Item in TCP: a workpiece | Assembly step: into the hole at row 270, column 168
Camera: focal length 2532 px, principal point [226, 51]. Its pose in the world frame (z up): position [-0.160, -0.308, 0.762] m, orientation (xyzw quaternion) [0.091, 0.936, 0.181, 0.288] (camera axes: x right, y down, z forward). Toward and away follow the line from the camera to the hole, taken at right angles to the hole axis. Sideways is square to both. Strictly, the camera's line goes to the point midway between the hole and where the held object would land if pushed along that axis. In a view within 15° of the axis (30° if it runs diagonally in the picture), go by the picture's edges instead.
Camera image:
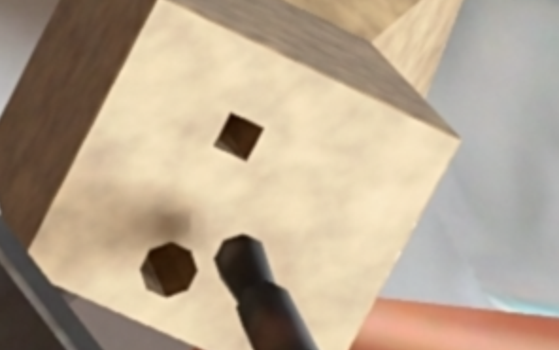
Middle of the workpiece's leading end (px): [239, 257]
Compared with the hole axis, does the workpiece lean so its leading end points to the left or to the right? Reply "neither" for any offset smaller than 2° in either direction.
neither
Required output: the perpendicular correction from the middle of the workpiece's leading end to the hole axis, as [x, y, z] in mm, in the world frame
[6.2, 3.4, 5.7]
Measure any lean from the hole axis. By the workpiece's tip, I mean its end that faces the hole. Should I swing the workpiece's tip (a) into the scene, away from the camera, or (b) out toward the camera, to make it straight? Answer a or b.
b
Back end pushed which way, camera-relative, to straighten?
Away from the camera.
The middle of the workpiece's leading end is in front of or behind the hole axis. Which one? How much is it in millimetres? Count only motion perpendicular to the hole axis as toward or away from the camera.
In front, 2.0 mm
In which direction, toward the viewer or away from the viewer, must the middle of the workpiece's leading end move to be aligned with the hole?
Away
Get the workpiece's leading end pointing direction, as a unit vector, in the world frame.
[0.66, 0.03, -0.75]
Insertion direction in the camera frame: [-0.17, -0.24, 0.95]
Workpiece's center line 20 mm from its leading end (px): [264, 308]
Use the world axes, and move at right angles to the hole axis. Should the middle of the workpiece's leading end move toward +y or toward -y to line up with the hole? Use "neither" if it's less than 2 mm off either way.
+y
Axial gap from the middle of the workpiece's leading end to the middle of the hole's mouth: 12.6 mm
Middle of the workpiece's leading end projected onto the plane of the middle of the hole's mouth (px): [222, 226]
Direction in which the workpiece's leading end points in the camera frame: [-0.15, -0.23, 0.96]
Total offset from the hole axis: 9.1 mm
